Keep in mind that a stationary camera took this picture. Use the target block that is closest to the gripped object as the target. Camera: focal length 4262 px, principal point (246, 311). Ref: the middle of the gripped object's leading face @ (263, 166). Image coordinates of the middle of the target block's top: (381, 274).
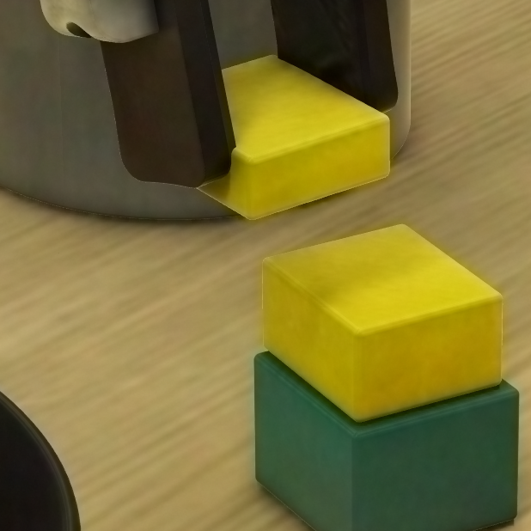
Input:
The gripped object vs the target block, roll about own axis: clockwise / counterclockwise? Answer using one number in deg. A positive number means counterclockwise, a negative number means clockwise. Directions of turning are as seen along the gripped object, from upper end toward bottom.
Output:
7
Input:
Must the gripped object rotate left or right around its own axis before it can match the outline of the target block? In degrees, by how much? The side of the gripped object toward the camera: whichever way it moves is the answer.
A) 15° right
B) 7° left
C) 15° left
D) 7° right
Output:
B
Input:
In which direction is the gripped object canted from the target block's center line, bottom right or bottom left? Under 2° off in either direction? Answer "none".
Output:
none
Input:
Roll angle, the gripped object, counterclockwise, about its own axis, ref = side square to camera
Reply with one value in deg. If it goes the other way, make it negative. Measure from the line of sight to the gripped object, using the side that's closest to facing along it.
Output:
35
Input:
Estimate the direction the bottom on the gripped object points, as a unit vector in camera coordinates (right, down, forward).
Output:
[0.02, 0.89, 0.45]
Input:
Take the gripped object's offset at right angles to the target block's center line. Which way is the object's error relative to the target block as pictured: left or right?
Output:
Left
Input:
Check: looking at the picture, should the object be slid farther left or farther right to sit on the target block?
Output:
Farther right
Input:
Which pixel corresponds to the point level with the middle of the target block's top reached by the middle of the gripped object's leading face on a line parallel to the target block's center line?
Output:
(264, 283)
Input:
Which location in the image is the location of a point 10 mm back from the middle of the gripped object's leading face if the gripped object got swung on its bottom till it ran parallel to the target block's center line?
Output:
(262, 109)
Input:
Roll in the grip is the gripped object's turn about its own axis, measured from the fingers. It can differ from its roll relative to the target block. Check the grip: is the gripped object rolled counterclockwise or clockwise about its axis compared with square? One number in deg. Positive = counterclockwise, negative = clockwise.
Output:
-6
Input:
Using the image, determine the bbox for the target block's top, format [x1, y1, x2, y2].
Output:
[258, 220, 506, 332]
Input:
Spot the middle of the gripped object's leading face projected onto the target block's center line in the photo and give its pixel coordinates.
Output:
(381, 158)
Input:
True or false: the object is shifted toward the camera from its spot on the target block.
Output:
True
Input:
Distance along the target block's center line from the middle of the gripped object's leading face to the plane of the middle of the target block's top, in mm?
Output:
21.0 mm
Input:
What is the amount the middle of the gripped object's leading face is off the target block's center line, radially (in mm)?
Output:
19.3 mm
